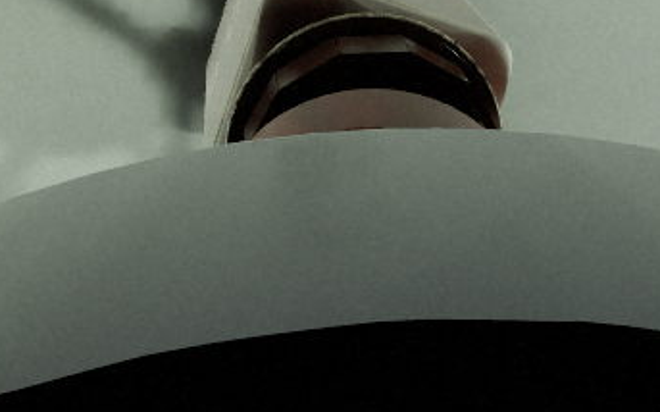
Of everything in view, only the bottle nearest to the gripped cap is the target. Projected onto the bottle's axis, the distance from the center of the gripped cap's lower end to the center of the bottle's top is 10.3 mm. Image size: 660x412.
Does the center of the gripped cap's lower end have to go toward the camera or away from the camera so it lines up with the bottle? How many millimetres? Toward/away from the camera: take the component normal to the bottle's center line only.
toward, 4.4 mm

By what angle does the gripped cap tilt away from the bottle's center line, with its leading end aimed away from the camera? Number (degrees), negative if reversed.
-1

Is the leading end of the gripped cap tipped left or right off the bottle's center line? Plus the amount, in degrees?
right, 7°

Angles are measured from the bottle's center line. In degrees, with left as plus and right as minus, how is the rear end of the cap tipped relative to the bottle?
+7°

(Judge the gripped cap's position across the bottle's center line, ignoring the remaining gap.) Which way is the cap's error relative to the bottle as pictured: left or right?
Left

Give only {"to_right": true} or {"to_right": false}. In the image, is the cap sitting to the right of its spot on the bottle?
{"to_right": false}
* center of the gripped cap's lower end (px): (373, 240)
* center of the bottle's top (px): (376, 178)
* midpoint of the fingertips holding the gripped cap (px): (373, 244)
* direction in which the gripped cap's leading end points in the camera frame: [-0.07, -0.37, 0.93]
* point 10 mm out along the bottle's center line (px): (385, 203)
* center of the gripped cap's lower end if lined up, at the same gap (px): (385, 204)
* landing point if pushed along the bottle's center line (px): (365, 212)
